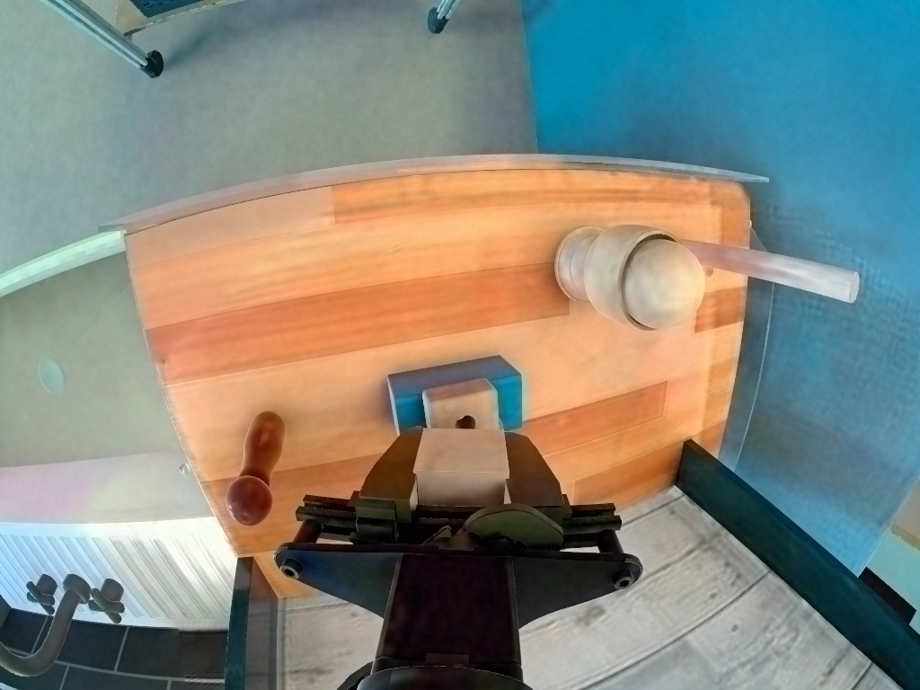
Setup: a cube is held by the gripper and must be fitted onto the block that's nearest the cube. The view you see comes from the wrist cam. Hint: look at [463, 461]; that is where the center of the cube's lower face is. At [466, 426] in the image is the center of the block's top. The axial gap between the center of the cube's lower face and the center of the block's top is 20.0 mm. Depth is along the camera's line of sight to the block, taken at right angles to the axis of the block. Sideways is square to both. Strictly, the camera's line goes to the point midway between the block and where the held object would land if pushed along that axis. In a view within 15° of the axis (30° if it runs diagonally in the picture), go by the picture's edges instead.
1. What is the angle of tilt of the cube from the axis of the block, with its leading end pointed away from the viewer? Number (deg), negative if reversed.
9.9
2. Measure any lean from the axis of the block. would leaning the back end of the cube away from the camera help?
yes
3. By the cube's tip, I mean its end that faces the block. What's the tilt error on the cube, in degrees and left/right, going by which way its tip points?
15.3° right
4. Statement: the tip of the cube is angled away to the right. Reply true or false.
true
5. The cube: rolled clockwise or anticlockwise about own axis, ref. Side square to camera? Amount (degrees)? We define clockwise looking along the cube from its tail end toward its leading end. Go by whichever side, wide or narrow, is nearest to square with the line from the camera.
Anticlockwise, 2.1°
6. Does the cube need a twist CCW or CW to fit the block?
It needs a 5.7° twist CCW.
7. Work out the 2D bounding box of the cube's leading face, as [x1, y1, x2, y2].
[423, 427, 503, 491]
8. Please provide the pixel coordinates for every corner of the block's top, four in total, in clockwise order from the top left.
[427, 403], [498, 388], [501, 446], [435, 462]
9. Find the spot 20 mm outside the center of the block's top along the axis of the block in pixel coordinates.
[481, 450]
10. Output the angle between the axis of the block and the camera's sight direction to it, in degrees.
33.7°
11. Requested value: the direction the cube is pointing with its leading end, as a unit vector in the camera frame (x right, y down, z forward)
[0.04, -0.27, 0.96]
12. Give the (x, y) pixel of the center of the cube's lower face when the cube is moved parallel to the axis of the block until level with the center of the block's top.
[450, 435]
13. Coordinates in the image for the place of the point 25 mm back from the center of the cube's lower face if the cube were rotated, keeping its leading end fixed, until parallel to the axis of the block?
[484, 501]
